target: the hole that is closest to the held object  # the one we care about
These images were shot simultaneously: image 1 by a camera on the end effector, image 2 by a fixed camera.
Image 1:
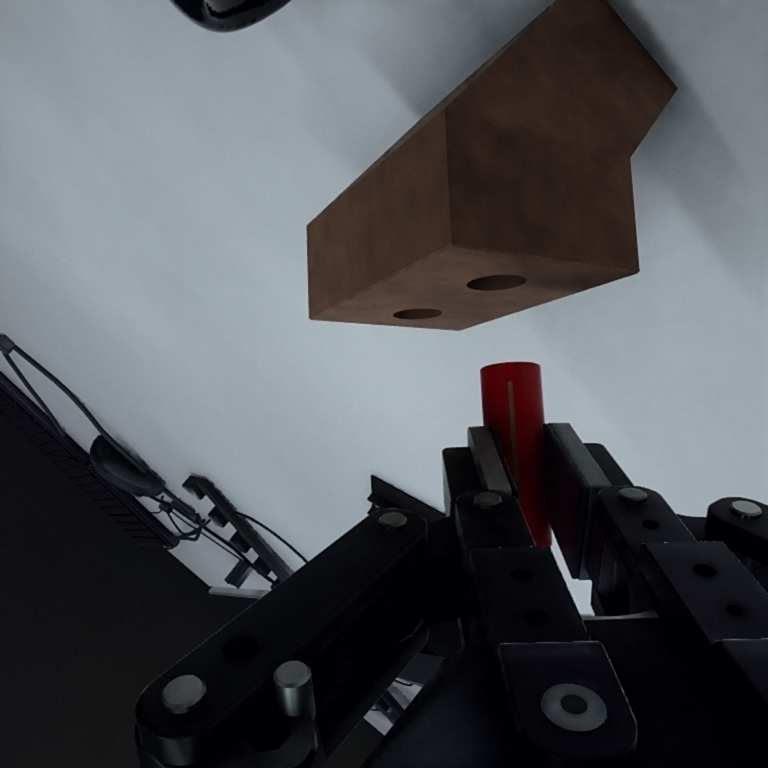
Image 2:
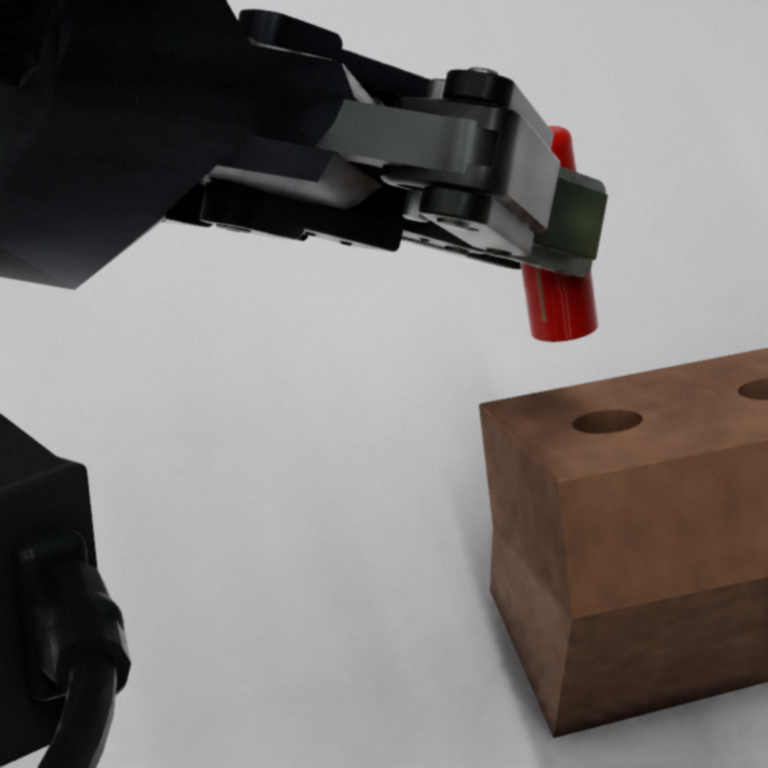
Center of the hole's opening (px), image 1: (496, 283)
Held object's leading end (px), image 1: (510, 367)
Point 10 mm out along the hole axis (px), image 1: (498, 318)
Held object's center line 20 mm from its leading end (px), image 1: (515, 444)
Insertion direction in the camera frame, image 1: [-0.04, -0.99, 0.11]
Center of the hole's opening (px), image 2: (607, 421)
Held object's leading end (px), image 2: (564, 330)
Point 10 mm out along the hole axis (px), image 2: (603, 381)
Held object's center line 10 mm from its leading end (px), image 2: (558, 288)
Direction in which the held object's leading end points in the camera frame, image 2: [0.17, 0.93, 0.33]
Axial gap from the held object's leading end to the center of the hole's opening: 25 mm
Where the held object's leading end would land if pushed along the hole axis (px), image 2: (575, 435)
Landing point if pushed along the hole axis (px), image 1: (504, 272)
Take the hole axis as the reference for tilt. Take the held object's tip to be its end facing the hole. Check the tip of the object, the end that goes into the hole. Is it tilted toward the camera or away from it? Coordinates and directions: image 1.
Away from it
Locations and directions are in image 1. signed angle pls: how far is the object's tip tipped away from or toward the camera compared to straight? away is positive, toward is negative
+3°
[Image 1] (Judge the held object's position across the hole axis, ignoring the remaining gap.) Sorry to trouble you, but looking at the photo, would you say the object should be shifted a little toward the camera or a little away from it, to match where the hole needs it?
away
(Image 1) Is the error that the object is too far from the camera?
No
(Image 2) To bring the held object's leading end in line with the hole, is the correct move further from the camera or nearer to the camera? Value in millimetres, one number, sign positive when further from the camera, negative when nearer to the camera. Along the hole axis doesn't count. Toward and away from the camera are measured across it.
8
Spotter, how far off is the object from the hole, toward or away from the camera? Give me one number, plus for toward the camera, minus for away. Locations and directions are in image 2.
+8 mm
